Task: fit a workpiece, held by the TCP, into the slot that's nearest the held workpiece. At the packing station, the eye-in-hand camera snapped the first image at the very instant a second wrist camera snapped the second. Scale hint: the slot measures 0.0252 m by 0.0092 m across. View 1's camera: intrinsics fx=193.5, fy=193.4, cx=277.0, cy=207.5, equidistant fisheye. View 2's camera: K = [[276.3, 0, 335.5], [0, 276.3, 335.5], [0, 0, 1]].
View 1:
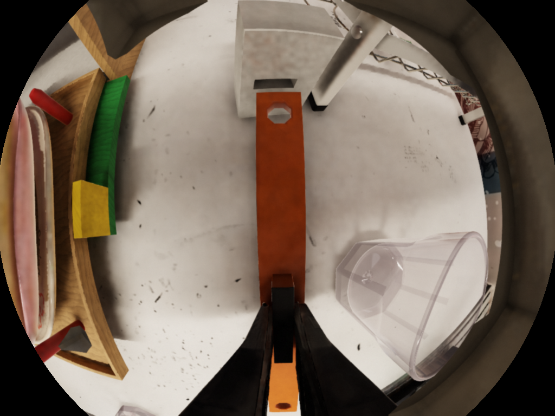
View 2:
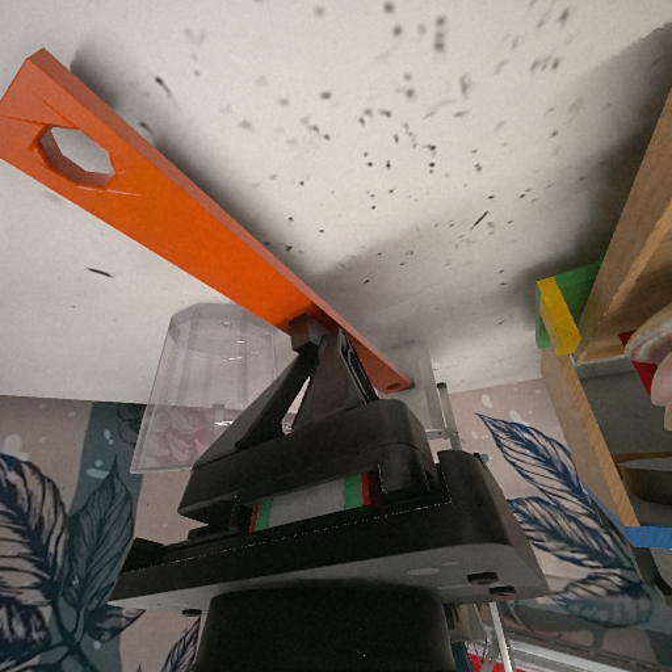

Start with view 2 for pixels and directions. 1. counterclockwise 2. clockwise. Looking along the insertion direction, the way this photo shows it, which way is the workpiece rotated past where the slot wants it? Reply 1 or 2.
1
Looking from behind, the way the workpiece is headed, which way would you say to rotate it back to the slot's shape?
Clockwise.
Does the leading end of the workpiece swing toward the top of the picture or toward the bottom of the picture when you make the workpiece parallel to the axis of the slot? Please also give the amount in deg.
Up, 9 degrees
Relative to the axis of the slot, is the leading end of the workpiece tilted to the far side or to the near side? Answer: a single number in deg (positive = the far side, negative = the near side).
+6
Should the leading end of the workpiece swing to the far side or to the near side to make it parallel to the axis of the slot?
Near side
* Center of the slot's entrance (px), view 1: (275, 83)
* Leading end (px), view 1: (278, 95)
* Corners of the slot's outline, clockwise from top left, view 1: (254, 79), (297, 78), (293, 87), (253, 89)
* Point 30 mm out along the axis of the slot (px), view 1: (286, 126)
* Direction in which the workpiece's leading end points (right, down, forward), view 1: [-0.02, -1.00, -0.04]
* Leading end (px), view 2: (397, 386)
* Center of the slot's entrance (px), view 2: (401, 385)
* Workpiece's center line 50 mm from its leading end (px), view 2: (374, 369)
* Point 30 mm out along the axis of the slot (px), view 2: (385, 381)
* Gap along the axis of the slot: 10.1 mm
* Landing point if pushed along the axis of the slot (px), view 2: (402, 387)
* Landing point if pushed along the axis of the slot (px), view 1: (275, 81)
